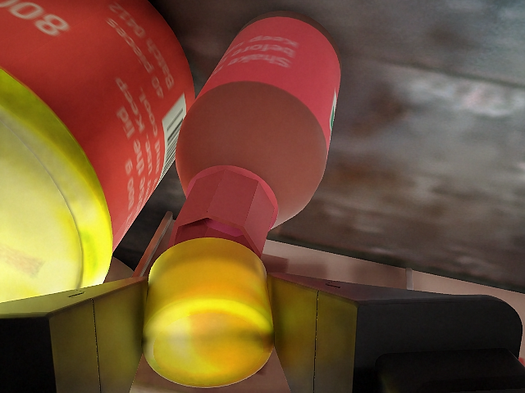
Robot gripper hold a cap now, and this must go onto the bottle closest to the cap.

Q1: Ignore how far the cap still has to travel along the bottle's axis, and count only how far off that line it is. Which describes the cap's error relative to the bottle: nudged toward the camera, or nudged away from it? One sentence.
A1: It's nudged away from the camera.
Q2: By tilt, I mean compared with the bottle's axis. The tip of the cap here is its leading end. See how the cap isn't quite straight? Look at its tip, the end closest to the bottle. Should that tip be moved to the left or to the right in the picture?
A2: Right
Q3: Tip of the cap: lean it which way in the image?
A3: Right
